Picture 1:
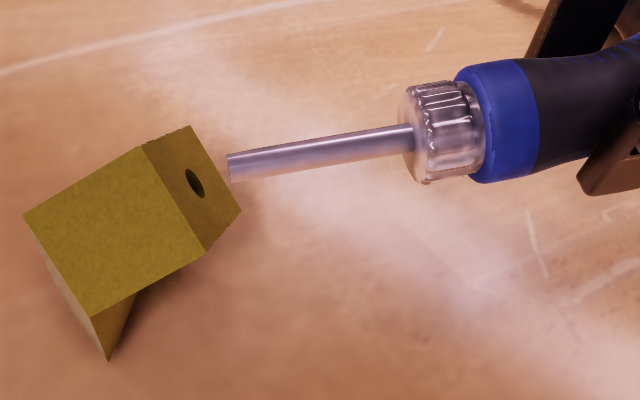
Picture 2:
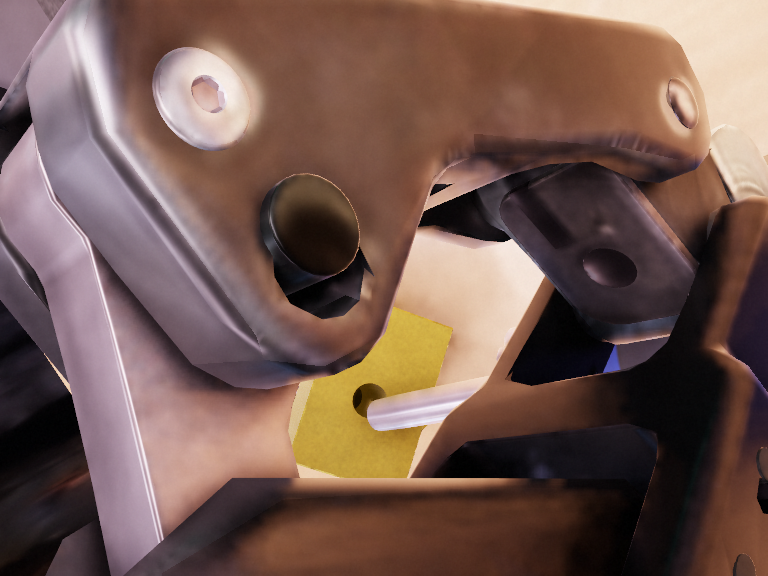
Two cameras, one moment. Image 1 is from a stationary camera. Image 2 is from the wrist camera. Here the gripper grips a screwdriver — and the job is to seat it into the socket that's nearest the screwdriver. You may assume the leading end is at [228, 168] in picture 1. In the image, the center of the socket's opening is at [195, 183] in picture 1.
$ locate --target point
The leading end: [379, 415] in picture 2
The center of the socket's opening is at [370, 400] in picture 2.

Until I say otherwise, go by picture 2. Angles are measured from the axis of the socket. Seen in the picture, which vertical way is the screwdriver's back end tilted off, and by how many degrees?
Up, 9°
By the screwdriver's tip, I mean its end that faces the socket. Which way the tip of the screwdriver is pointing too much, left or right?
It points too much to the left.
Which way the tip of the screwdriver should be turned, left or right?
It should be turned to the right.
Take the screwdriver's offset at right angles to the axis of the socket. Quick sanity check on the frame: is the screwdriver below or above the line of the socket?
Below
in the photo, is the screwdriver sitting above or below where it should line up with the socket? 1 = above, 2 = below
2
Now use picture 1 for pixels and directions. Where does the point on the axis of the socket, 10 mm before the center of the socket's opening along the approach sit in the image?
[225, 165]
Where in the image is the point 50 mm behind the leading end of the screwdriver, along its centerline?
[405, 137]
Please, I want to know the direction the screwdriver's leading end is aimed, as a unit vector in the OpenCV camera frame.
[-0.97, 0.18, -0.16]
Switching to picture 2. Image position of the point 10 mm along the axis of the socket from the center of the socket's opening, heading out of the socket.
[378, 402]
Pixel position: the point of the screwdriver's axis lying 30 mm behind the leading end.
[464, 399]
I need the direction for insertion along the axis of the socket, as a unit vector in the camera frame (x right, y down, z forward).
[-0.23, 0.09, 0.97]
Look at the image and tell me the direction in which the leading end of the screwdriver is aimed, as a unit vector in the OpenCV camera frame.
[-0.61, 0.23, 0.76]
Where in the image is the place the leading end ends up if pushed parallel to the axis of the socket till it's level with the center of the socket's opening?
[369, 412]
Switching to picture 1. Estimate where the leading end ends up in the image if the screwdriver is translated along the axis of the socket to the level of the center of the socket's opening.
[194, 188]
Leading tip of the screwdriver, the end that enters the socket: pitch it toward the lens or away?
Away
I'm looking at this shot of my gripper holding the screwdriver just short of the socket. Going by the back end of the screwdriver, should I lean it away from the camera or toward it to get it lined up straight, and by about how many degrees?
Toward the camera, 18°
